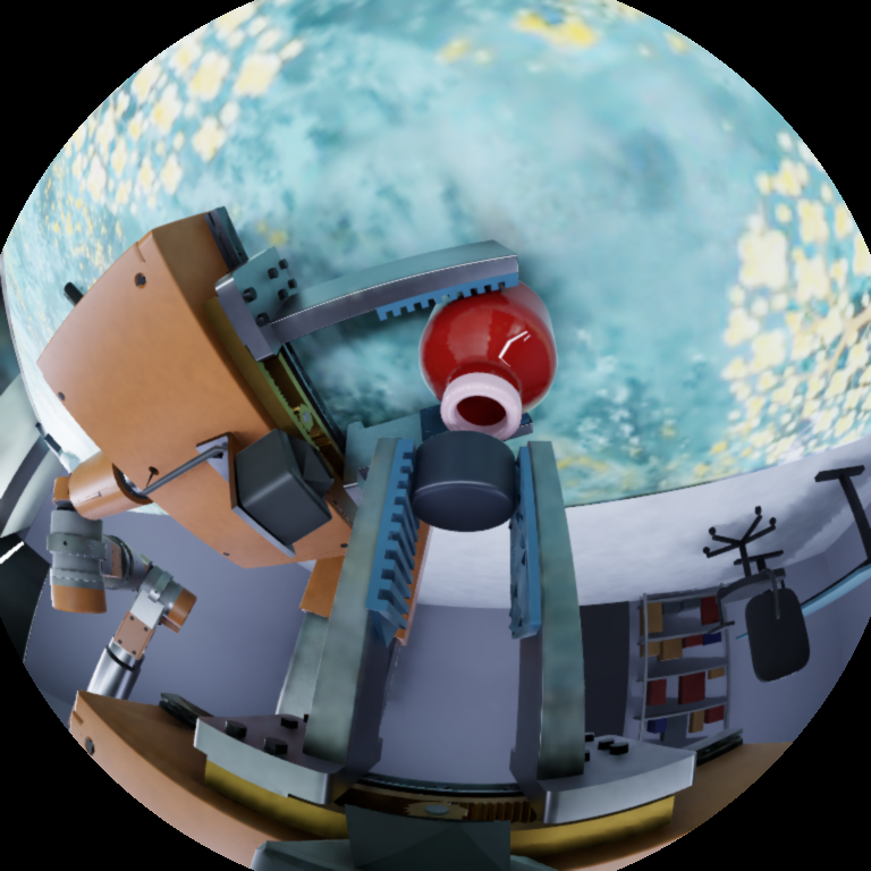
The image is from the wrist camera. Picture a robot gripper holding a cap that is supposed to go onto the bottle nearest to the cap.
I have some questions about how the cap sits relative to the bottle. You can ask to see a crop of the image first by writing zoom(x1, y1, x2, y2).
zoom(350, 320, 550, 520)
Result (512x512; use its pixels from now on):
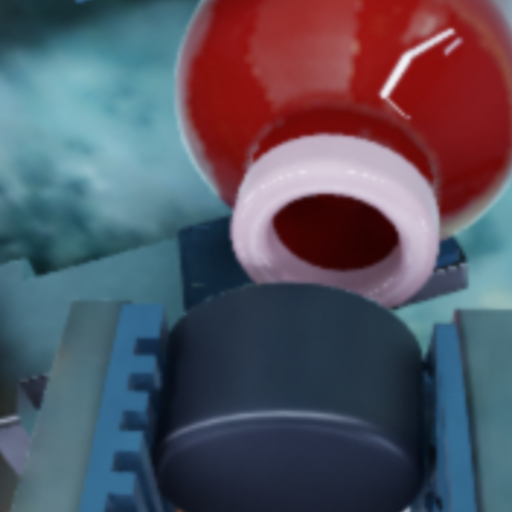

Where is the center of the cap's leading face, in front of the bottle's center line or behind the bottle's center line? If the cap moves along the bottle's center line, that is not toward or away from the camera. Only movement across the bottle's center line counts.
Behind

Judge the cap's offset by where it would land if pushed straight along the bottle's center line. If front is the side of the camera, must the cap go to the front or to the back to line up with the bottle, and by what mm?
To the front, 5.7 mm.

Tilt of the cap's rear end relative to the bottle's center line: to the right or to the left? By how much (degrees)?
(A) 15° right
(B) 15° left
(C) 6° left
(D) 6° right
D

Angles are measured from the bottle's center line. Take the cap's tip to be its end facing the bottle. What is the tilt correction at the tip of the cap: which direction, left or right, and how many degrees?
Right, 6°

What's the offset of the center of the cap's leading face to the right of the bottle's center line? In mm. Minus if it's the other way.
-2.0

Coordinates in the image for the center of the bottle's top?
(331, 251)

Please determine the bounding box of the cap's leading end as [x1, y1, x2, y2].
[164, 279, 422, 433]

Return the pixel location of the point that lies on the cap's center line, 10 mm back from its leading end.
(288, 452)

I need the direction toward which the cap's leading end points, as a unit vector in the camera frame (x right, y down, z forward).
[0.09, -0.76, 0.65]

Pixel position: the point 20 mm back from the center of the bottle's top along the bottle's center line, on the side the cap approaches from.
(307, 409)

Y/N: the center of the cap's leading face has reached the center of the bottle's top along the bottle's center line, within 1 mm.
No

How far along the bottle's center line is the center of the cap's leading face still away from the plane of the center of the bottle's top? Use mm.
11.2 mm

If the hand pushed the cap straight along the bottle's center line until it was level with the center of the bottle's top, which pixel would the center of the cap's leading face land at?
(306, 285)

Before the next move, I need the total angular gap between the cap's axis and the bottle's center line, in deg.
6
